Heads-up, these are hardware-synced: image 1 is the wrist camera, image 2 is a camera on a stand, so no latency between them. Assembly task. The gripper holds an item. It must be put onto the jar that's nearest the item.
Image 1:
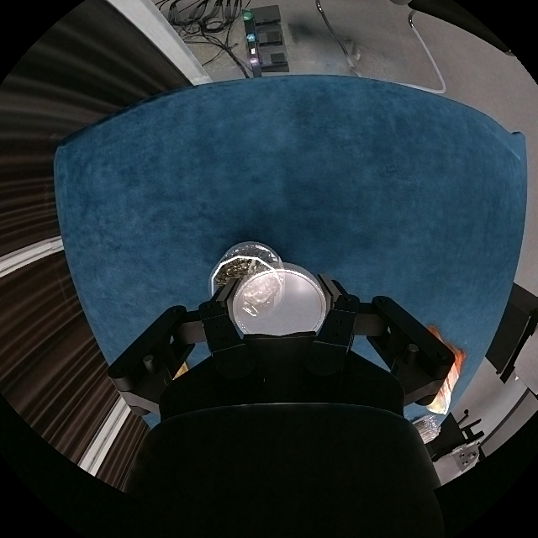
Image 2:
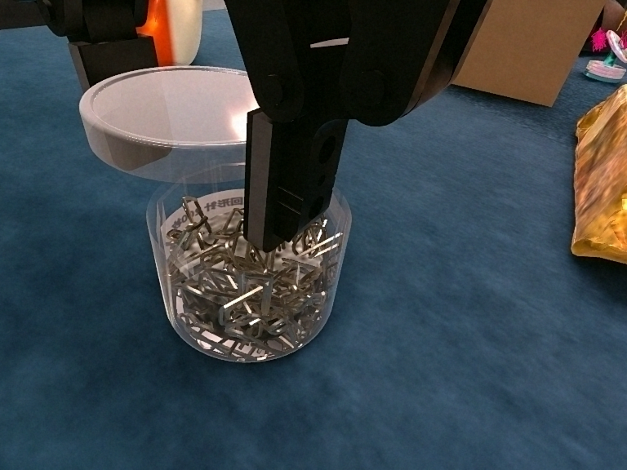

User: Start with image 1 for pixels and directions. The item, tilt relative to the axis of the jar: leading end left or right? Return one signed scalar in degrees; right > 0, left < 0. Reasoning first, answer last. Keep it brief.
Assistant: Leading end at (279, 304)
10 mm back along its center line: (279, 312)
If it were straight, that would be at (279, 312)
The difference has a component of 0.2 px right
At about 1.66 px/mm, that's 0.2 / 1.66 = 0.1 mm
Its tail end leans asin(0.1 / 10) = 1° that way, so its leading end points left
So: -1
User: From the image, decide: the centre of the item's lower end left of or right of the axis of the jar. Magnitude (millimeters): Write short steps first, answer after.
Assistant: Leading end at (279, 304), jar at (245, 290)
Gap along the axis ≈ 13.5 mm
Pushed straight on, it lands at (279, 295)
Its miss has a component of 33.9 px right
Scale that way ≈ 1.45 px/mm
Offset = 33.9 / 1.45 = 23.4 mm
So: Right, 23.4 mm
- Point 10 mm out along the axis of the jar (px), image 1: (243, 297)
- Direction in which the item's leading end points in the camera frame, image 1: [0.03, -0.35, 0.94]
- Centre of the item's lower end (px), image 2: (203, 129)
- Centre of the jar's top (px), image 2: (253, 208)
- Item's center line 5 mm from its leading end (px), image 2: (201, 112)
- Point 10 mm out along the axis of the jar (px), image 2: (253, 176)
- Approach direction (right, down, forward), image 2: [-0.11, 0.76, 0.64]
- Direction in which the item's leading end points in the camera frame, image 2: [-0.10, 0.77, 0.63]
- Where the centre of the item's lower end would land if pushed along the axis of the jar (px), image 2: (206, 170)
